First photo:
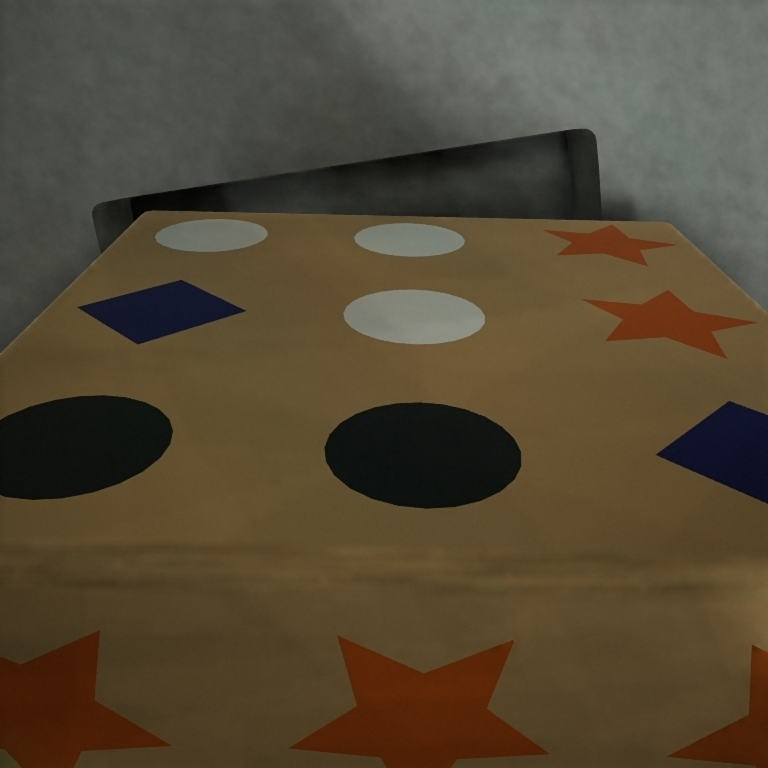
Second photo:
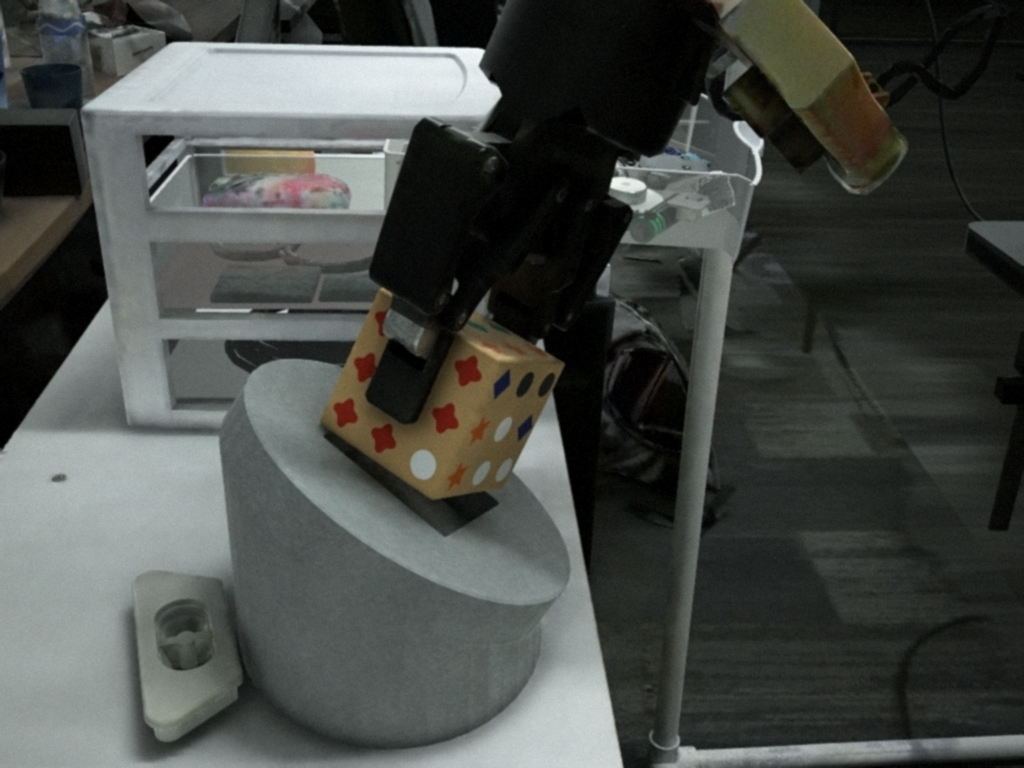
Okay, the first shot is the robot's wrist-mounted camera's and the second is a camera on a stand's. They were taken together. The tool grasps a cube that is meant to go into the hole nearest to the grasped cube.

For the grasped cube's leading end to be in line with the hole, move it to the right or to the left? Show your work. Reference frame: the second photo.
Leading end at (413, 457), hole at (415, 471)
Gap along the axis ≈ 5.1 mm
Pushed straight in, it lands at (406, 467)
Its miss has a component of 9.5 px to the left
Scale that way ≈ 2.54 px/mm
Offset = 9.5 / 2.54 = 3.7 mm
=> Right
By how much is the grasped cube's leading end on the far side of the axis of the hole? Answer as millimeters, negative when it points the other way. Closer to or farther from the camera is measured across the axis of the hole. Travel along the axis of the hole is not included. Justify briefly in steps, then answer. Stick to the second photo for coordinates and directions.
The second photo: leading end at (413, 457), hole at (415, 471)
The first photo: leading end at (399, 440), hole at (377, 404)
Let g be the gap along the axis, d the offset away from the second photo's camera, and s the offset to the right in the second photo
s ≈ -3.7 mm
In the second photo it looks 4.2 mm out along the axis: 0.92 g + 0.38 d = 4.2
In the first photo it looks 2.9 mm across the axis (right is positive): -0.92 d - 0.39 s = 2.9
Solving: g = 5.2 mm, d = -1.6 mm
=> -1.6
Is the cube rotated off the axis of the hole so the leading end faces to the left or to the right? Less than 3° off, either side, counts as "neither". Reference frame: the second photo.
Right
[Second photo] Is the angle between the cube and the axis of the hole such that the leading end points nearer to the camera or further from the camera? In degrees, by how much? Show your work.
If it were straight, the cube would be seen about 68° from end-on
It's seen about 73° from end-on
Its rear end leans 73 - 68 = 5° further from the camera, so its leading end points nearer to the camera
=> 5° nearer
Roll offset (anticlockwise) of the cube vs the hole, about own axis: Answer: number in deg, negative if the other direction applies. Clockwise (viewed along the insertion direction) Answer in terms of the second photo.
-10
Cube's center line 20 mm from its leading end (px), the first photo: (401, 542)
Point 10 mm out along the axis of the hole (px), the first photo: (376, 433)
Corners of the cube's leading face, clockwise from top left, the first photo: (141, 206), (674, 218), (597, 619), (190, 610)
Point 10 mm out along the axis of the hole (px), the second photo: (429, 451)
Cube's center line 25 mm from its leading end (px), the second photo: (440, 401)
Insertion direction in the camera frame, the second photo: [-0.55, 0.79, 0.28]
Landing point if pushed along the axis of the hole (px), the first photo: (398, 425)
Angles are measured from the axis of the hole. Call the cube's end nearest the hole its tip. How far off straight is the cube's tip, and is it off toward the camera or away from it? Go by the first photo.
9°, toward the camera
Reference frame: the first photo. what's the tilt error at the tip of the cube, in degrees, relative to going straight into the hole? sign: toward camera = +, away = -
+9°
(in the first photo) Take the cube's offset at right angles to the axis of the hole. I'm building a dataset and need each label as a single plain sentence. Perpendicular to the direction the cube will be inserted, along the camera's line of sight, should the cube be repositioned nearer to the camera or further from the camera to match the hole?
It should be repositioned nearer to the camera.
